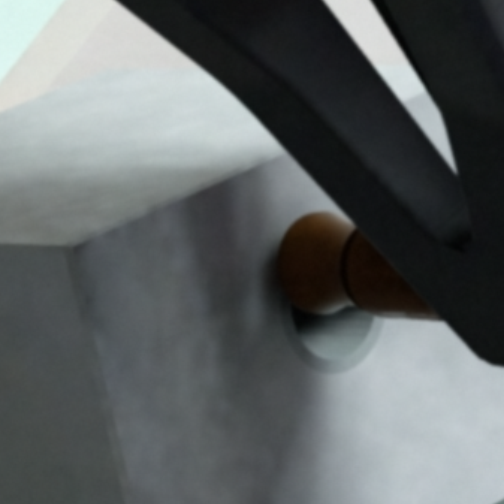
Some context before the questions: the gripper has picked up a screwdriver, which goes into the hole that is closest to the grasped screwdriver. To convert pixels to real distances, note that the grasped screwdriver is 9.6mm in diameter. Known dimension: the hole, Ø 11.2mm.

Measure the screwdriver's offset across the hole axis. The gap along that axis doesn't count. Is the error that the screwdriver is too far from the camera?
No

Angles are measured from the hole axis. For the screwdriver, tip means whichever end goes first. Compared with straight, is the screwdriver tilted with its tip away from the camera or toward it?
It's tilted with its tip away from the camera.

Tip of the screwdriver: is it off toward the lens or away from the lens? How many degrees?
Away from the lens, 5°

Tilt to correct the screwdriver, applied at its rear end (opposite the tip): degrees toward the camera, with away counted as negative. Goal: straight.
-5°

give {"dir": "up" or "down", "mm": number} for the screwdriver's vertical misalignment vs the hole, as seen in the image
{"dir": "up", "mm": 3.5}

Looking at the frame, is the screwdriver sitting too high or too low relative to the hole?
Too high

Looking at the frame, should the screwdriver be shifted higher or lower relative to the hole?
Lower
